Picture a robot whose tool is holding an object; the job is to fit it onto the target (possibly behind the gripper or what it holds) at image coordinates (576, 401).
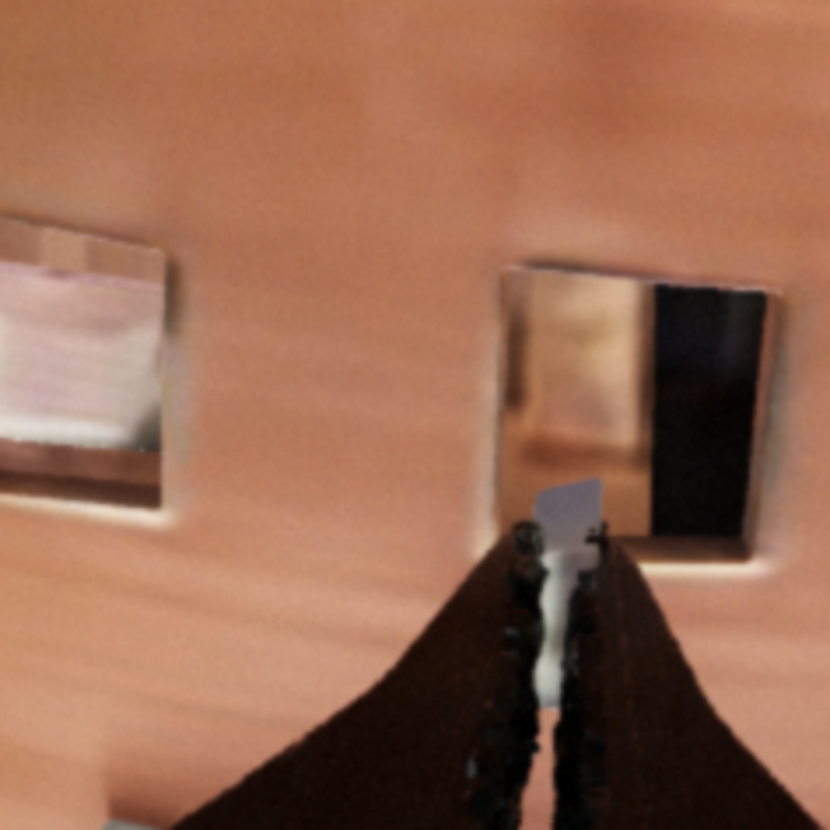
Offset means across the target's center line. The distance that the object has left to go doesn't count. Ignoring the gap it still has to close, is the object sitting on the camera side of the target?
No

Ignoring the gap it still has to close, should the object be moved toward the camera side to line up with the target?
Yes

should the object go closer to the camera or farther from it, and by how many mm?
closer to the camera, 7.7 mm

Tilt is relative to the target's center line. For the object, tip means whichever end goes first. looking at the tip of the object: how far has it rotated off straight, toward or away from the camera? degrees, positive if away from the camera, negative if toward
-11.7°

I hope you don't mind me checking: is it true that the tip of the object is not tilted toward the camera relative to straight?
No
